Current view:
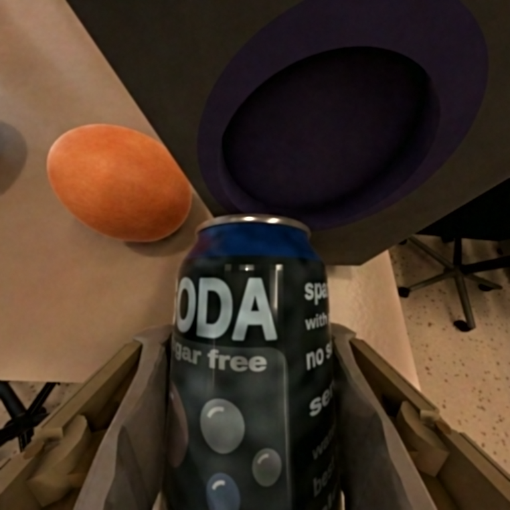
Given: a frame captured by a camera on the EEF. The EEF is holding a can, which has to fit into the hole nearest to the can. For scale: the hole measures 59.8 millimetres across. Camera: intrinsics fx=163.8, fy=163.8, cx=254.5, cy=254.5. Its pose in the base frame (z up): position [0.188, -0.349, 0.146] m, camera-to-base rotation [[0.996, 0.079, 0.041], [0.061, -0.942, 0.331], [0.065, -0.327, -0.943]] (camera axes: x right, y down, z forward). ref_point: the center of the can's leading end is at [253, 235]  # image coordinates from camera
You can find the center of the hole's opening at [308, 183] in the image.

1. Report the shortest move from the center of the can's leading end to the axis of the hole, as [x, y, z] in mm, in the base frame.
[16.5, 0.0, 31.5]
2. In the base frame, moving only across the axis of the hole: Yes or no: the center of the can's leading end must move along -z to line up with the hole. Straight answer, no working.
No
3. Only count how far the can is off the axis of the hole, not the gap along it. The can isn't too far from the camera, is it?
Yes, it is.
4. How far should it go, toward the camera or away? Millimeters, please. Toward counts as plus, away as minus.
+28 mm
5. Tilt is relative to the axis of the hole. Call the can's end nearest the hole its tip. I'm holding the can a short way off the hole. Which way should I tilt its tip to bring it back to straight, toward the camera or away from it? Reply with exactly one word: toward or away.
away
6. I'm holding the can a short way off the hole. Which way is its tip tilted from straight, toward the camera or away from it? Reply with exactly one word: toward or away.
toward
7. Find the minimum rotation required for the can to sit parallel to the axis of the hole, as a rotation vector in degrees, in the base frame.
[-10, 0, -4]
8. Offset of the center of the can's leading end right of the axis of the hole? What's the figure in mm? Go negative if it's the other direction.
-22
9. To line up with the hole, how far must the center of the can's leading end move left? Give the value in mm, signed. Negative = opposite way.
-22
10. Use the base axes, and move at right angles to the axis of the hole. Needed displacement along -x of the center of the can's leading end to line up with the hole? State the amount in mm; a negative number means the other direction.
-16
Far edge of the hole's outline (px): [296, 227]
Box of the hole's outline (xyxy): [217, 47, 439, 227]
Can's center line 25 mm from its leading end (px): [252, 286]
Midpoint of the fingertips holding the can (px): [250, 342]
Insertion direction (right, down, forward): [0.06, -0.94, 0.33]
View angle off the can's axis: 74 degrees
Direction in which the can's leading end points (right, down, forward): [0.01, -0.99, 0.16]
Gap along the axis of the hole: 5 mm
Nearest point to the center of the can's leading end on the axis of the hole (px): [309, 196]
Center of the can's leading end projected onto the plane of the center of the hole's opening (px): [253, 225]
